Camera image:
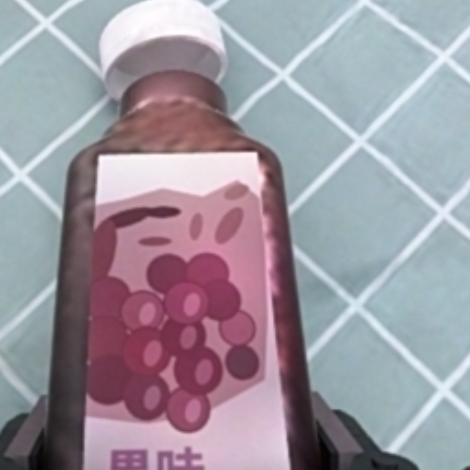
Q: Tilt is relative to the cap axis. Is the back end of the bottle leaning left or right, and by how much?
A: Left, 6°
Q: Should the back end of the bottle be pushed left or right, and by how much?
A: Right, 6°
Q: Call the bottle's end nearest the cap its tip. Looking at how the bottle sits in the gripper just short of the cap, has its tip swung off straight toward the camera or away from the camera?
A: Its tip has swung 15° away from the camera.
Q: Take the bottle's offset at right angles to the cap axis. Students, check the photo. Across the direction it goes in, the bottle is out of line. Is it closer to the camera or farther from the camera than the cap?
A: Farther
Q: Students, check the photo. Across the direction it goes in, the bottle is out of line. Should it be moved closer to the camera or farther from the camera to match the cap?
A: Closer
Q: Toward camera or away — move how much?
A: 3.0 mm toward the camera.
